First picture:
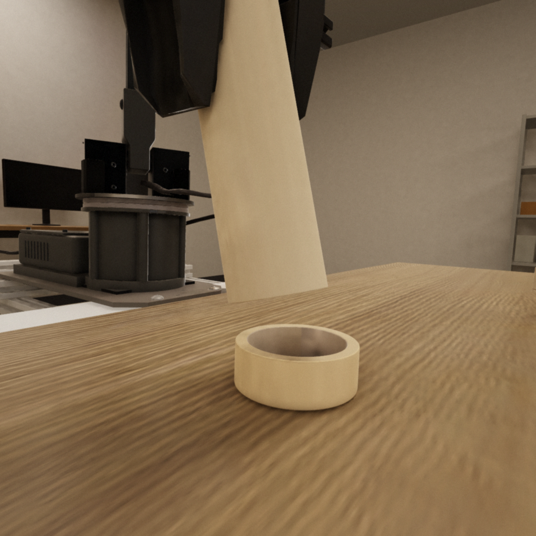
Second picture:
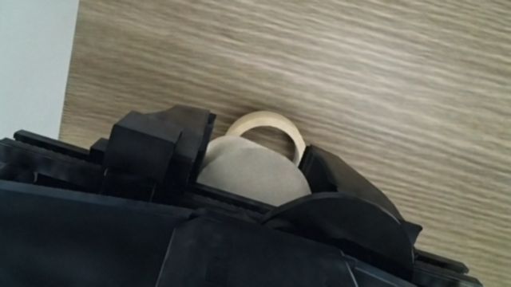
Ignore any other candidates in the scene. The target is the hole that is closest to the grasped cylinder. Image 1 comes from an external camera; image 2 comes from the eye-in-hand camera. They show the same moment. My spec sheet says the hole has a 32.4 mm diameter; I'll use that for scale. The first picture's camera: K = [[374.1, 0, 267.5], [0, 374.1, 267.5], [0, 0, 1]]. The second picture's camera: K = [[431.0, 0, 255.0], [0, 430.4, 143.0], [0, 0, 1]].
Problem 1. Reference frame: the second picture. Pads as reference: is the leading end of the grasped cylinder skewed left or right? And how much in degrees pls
0°

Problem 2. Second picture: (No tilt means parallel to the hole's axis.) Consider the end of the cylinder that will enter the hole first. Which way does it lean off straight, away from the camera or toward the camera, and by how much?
Away from the camera, 13°

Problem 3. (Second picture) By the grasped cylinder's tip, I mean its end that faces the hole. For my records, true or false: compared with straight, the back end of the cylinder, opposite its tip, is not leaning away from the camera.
True

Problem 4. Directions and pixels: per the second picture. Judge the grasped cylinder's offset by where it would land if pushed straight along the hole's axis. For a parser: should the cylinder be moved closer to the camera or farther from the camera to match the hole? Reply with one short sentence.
It should be moved farther from the camera.

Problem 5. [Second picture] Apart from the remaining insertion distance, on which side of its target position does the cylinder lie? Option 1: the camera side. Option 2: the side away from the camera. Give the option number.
1

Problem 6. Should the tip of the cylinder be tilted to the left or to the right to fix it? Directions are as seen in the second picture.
The tip should be tilted to the right.

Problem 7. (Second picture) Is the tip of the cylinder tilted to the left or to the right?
The tip is tilted to the left.
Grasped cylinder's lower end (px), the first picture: (278, 295)
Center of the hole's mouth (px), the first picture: (296, 339)
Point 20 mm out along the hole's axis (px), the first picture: (299, 279)
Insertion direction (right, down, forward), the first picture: [-0.03, 0.99, 0.11]
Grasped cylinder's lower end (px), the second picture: (230, 168)
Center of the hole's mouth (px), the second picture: (264, 159)
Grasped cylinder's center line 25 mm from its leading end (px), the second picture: (234, 175)
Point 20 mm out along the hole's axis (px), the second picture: (267, 174)
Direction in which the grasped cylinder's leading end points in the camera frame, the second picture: [-0.11, -0.05, 0.99]
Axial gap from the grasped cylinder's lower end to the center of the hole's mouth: 17.2 mm
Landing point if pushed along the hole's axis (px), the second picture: (231, 156)
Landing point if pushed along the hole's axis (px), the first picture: (276, 353)
